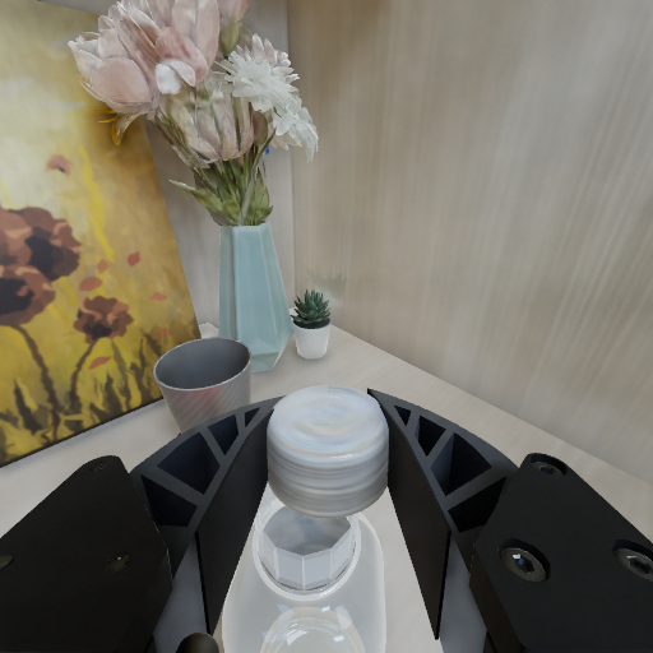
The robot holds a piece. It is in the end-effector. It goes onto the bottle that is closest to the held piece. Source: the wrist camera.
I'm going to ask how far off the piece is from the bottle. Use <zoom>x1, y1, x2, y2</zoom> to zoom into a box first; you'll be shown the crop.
<zoom>210, 350, 460, 600</zoom>
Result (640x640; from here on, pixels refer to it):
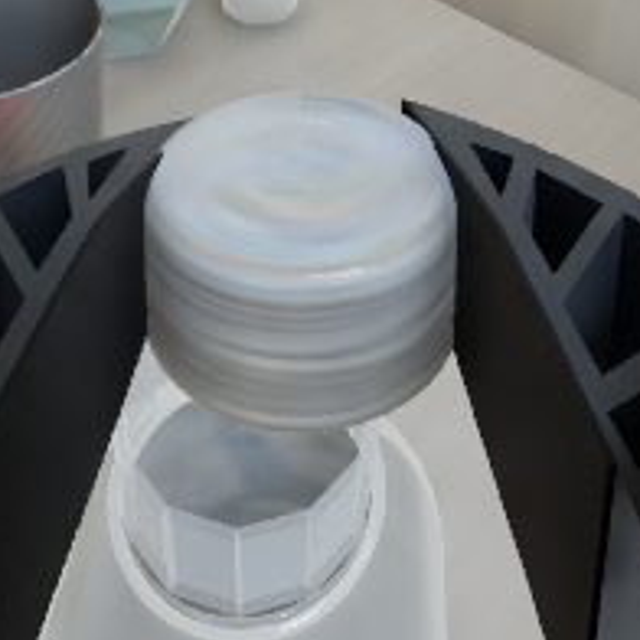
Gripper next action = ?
Tilt the piece's tail end 9° toward the camera, pivoting on its leading end. Shift the piece 7 mm left and 6 mm toward the camera. Then slide it straight on.
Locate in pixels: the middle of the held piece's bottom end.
(301, 297)
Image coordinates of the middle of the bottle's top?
(246, 391)
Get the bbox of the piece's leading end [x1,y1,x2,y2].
[144, 200, 460, 436]
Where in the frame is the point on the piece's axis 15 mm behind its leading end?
(301, 202)
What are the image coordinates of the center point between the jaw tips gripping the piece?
(301, 145)
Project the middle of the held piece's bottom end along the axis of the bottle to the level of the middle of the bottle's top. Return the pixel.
(300, 346)
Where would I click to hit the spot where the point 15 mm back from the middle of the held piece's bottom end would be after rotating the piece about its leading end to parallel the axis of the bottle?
(303, 215)
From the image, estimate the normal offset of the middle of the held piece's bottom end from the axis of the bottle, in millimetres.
10 mm
